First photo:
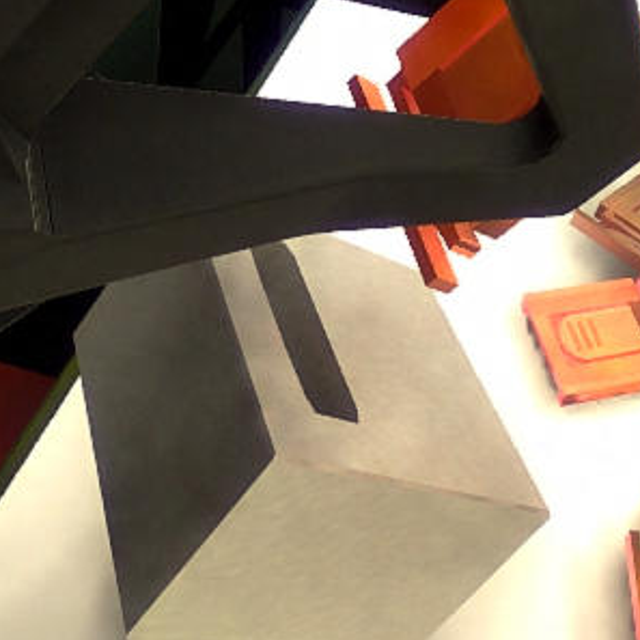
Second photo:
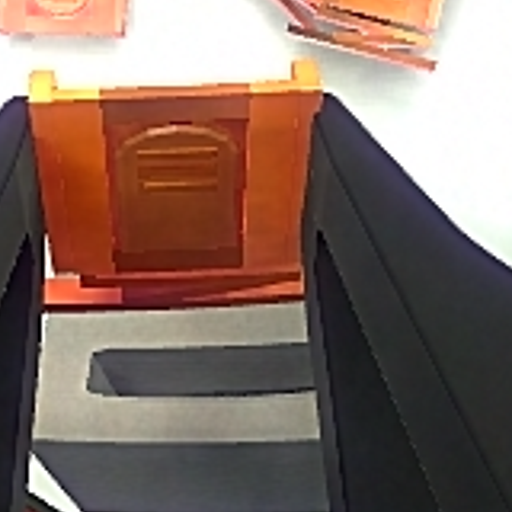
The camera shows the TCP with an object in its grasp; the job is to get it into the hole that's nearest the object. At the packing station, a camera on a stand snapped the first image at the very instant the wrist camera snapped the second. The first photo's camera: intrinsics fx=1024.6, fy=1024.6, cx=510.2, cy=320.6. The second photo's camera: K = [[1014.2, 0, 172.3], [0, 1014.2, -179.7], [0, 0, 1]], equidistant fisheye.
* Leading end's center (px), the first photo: (394, 183)
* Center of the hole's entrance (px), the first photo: (298, 319)
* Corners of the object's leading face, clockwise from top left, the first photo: (346, 82), (367, 94), (447, 294), (425, 286)
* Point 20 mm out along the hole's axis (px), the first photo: (387, 207)
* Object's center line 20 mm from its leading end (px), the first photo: (515, 79)
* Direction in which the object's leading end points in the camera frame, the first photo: [-0.74, 0.54, 0.40]
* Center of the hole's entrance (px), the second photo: (212, 371)
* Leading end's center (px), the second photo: (178, 296)
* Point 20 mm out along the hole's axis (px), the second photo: (183, 300)
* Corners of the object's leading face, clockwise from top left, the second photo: (44, 287), (309, 275), (314, 301), (43, 313)
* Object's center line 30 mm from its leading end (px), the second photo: (175, 125)
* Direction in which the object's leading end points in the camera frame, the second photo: [0.01, 0.89, 0.46]
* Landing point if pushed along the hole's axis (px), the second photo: (212, 381)
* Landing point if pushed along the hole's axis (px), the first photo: (289, 317)

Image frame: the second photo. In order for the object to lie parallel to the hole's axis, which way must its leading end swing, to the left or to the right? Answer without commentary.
Right

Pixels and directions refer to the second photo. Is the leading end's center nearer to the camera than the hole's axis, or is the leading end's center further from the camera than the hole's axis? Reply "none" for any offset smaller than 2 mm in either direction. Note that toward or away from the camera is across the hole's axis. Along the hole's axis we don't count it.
none

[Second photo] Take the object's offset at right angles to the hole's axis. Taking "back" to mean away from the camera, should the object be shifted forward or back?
back

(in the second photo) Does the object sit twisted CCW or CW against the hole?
It sits twisted 8° CCW.

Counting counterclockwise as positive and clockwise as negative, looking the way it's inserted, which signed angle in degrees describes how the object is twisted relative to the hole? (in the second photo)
8°

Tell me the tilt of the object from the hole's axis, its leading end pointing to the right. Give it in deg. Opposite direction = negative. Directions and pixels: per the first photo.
-10

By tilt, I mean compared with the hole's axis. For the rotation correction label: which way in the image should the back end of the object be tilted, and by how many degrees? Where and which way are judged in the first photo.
Left, 10°
